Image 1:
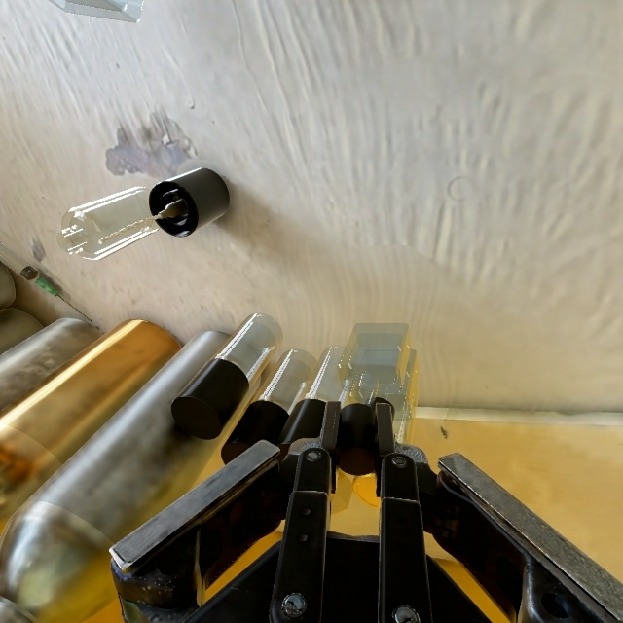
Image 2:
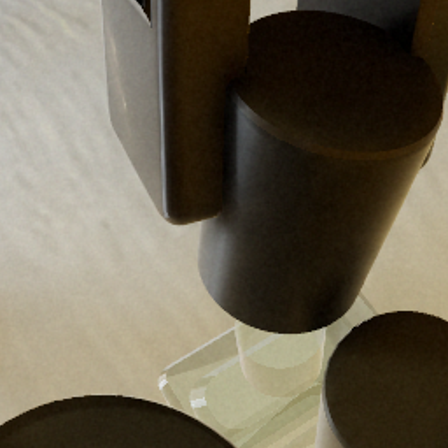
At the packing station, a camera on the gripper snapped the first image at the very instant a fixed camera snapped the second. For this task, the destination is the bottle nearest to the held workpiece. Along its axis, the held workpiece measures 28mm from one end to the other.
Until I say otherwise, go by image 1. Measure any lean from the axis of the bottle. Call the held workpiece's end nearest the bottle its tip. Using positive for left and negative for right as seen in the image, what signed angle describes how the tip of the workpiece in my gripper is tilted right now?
11°
